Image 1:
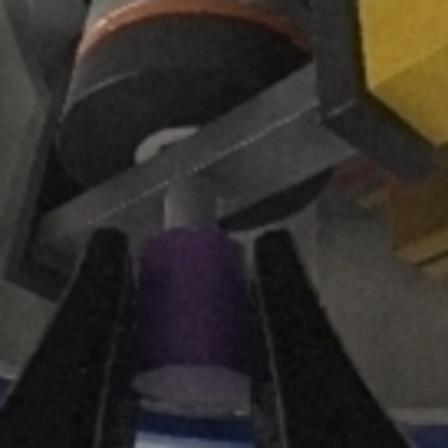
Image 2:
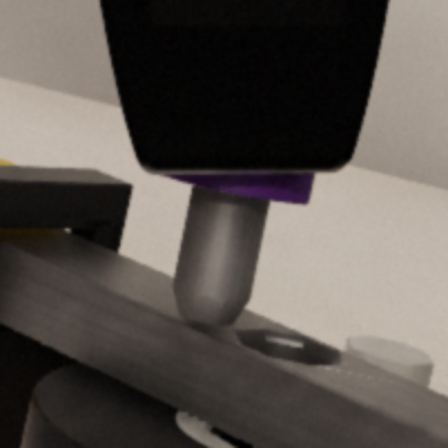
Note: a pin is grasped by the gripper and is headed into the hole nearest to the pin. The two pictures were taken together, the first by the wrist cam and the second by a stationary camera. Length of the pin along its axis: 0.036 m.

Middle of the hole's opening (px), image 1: (190, 205)
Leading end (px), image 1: (191, 180)
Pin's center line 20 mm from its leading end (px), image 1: (191, 287)
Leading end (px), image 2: (206, 320)
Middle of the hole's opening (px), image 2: (288, 347)
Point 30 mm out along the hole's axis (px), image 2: (355, 65)
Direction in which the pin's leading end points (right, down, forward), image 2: [-0.20, 0.97, 0.11]
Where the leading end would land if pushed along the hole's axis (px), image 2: (204, 328)
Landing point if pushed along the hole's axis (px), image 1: (191, 176)

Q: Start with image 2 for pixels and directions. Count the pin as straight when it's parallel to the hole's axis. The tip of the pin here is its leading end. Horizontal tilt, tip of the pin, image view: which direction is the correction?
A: Left

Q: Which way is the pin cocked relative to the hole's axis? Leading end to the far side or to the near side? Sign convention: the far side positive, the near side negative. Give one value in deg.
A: -5

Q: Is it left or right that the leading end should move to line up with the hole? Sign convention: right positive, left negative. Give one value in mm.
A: 9

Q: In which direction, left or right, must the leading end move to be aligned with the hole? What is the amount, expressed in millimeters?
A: Right, 9 mm
